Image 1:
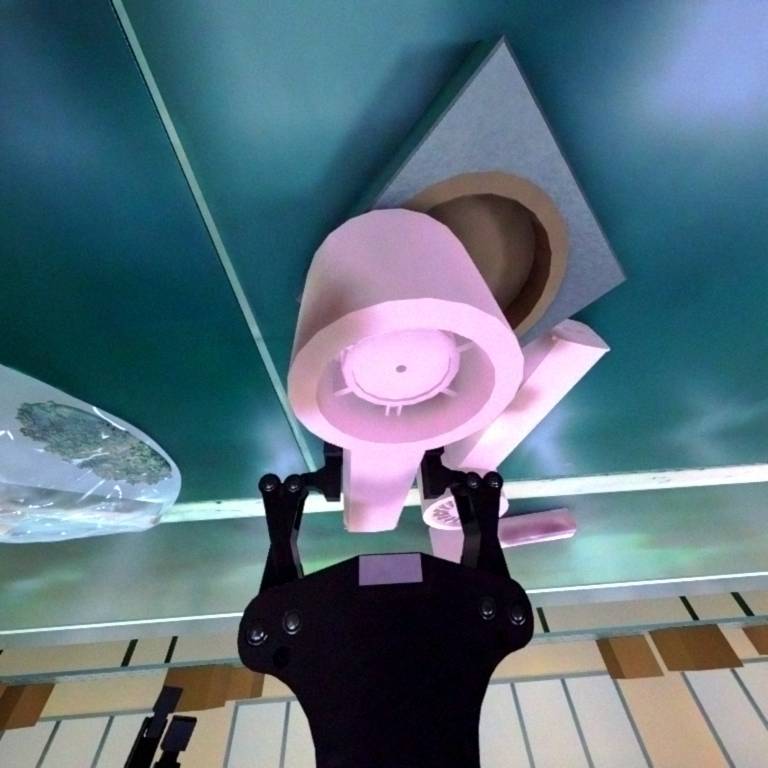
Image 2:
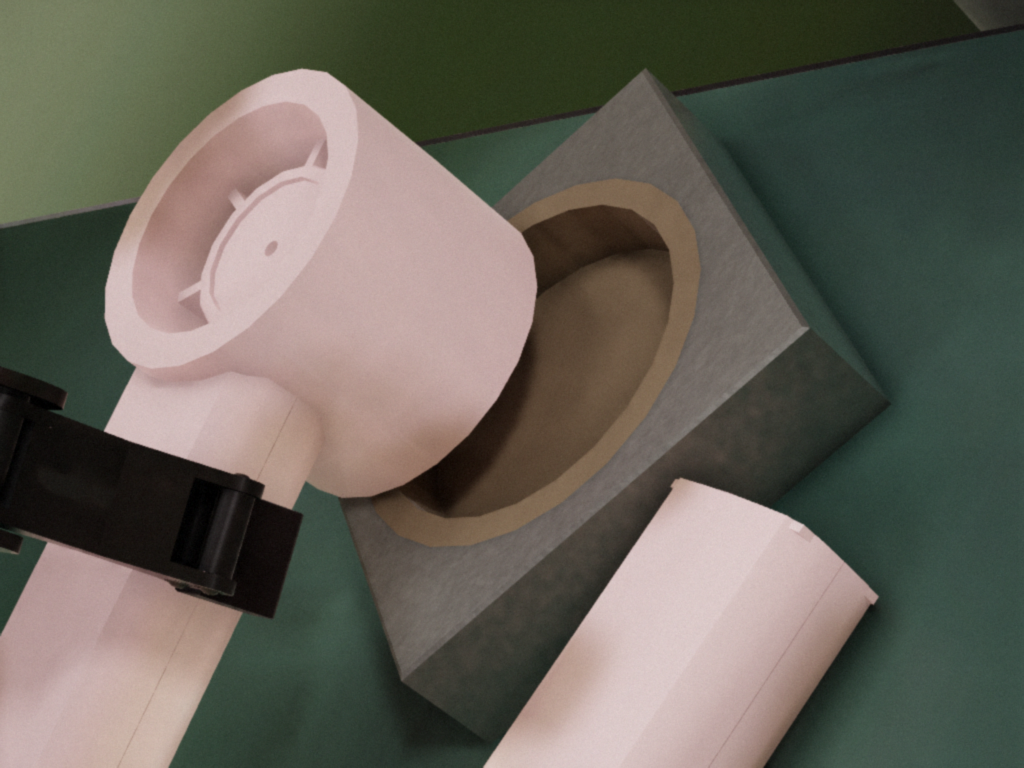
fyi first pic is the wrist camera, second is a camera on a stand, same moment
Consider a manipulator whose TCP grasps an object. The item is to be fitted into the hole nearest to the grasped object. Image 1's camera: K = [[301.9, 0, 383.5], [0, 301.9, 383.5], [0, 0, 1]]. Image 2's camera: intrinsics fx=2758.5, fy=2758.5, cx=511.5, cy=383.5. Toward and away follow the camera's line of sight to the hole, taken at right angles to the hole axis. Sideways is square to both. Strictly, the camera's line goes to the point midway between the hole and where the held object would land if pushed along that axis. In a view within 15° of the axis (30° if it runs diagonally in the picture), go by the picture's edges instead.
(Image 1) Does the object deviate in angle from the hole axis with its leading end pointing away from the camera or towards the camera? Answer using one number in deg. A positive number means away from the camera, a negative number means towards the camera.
-3

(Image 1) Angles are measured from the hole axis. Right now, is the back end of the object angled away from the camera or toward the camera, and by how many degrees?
Away from the camera, 3 degrees

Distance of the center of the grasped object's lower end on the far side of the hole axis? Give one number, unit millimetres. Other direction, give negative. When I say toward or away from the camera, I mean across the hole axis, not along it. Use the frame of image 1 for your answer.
-10

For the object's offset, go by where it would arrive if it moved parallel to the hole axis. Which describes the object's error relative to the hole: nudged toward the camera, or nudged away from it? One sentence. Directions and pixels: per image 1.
It's nudged toward the camera.

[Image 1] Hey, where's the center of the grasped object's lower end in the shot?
(389, 297)

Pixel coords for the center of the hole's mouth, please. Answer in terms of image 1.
(461, 291)

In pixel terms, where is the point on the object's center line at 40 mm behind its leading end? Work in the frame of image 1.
(402, 376)

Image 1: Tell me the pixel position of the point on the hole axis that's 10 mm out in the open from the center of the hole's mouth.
(468, 305)

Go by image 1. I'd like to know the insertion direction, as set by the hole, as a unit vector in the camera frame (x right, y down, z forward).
[-0.06, -0.72, 0.69]

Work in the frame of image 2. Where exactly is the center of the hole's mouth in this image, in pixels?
(525, 358)

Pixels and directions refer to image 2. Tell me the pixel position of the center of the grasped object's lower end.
(410, 353)

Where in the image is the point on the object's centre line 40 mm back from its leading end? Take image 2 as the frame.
(259, 239)

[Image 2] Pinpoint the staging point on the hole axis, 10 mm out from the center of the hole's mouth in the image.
(489, 327)

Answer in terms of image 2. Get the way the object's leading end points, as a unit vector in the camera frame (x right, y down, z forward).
[0.64, 0.49, 0.59]

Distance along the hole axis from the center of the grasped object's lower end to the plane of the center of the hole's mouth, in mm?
3 mm

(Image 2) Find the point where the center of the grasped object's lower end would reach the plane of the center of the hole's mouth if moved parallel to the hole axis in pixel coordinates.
(422, 363)

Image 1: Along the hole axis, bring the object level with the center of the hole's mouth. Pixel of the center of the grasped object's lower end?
(389, 292)

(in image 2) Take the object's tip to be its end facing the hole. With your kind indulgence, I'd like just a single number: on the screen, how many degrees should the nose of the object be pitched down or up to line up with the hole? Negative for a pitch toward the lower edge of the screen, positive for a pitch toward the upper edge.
-2°

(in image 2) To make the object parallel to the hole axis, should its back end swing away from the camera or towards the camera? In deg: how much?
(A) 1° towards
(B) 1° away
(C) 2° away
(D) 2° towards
C

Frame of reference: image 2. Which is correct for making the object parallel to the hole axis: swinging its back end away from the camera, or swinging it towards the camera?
Away
